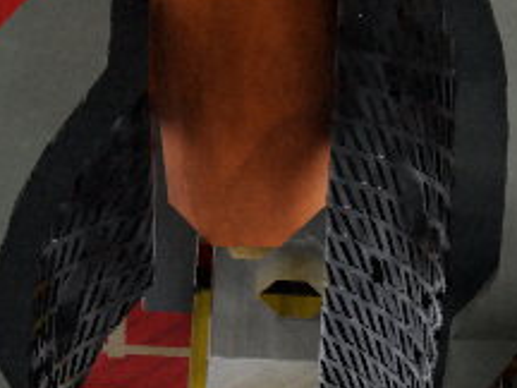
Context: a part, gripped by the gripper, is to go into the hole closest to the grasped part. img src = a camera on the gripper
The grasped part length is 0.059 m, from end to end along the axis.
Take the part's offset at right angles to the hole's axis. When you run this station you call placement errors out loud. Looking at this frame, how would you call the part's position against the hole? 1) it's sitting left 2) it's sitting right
1
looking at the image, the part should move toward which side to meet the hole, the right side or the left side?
the right side
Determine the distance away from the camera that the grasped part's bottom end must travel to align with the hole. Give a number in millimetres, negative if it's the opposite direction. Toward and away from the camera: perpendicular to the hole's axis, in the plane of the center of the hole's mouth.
+3
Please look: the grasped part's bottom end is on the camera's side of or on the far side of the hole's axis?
camera's side
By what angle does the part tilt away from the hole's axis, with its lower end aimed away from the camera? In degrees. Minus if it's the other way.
+13
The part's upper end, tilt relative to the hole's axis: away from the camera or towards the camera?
towards
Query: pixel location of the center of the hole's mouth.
[296, 278]
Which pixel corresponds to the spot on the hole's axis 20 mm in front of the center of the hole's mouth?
[314, 155]
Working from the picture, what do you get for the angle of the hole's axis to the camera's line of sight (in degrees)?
33 deg
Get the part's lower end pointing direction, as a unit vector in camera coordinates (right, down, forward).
[-0.03, 0.51, 0.86]
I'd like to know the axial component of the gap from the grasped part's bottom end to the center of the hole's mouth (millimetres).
9 mm
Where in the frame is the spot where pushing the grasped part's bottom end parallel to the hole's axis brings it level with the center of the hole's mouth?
[243, 296]
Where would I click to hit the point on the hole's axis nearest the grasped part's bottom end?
[304, 226]
